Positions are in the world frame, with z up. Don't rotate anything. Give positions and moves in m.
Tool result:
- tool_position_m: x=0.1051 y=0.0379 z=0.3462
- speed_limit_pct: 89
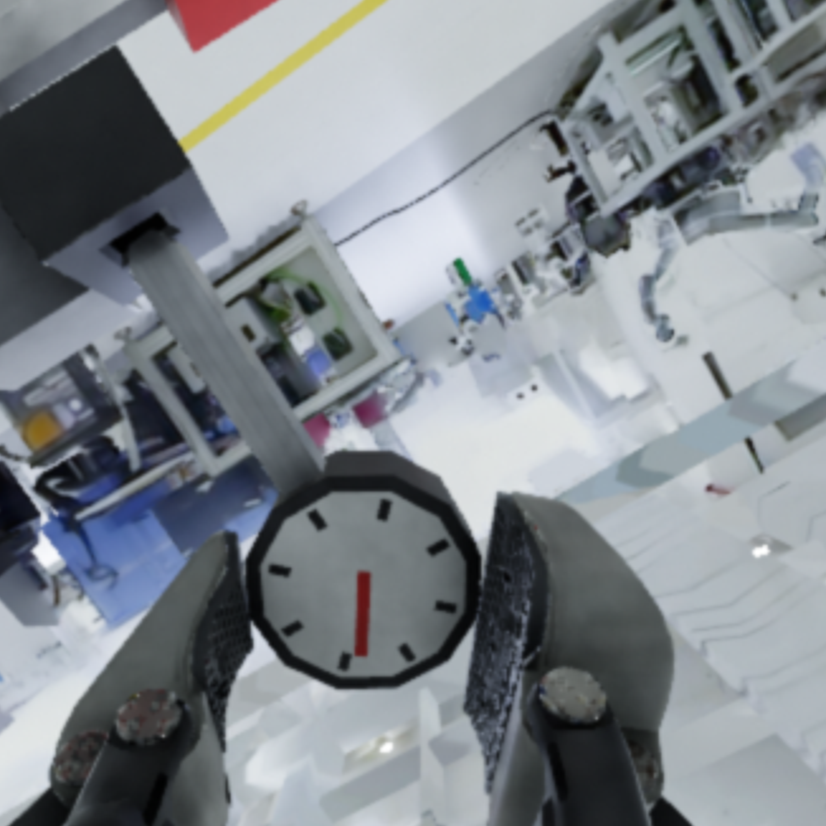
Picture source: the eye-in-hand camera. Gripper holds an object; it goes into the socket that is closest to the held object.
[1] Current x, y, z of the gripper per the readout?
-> x=0.1051 y=0.0379 z=0.3462
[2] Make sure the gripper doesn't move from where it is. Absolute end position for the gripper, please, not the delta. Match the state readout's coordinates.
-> x=0.1051 y=0.0379 z=0.3462
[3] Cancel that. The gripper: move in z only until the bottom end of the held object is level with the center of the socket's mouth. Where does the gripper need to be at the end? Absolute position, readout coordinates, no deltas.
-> x=0.1051 y=0.0379 z=0.3449
